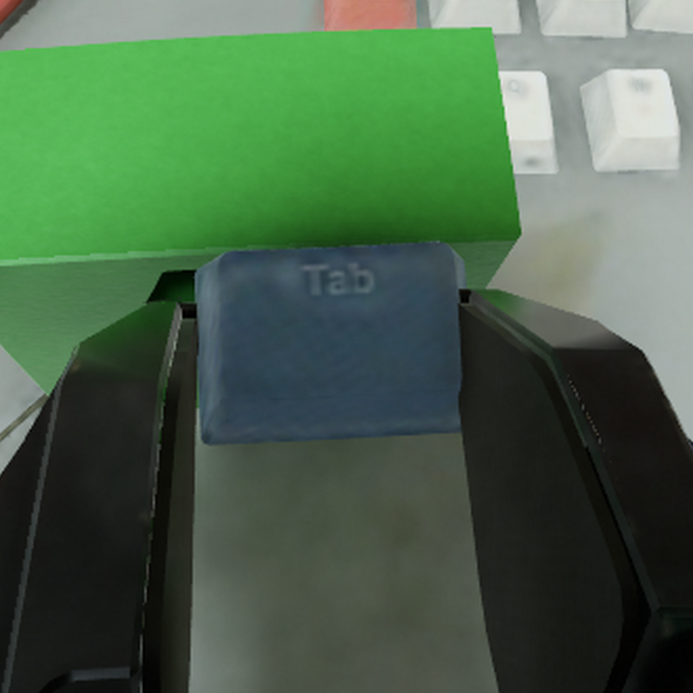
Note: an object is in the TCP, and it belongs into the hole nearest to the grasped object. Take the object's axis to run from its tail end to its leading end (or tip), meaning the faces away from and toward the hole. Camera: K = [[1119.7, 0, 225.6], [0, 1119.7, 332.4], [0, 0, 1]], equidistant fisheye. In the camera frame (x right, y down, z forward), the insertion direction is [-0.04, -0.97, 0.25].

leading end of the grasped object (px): x=332, y=250
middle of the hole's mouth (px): x=279, y=282
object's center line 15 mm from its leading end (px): x=342, y=401
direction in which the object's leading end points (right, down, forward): [-0.04, -0.98, 0.19]
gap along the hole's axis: 1 mm
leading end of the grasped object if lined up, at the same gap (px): x=279, y=292
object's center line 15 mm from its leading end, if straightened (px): x=343, y=400
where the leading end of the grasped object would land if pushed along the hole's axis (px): x=332, y=239

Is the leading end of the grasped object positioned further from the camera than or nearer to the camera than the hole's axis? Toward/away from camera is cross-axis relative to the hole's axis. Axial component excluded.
nearer

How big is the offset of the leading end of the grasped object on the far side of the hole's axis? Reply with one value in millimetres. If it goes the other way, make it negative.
-13

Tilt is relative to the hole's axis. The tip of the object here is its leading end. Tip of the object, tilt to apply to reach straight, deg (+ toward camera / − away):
-4°

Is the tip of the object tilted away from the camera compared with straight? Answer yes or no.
no
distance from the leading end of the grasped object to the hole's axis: 15 mm
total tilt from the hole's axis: 4°
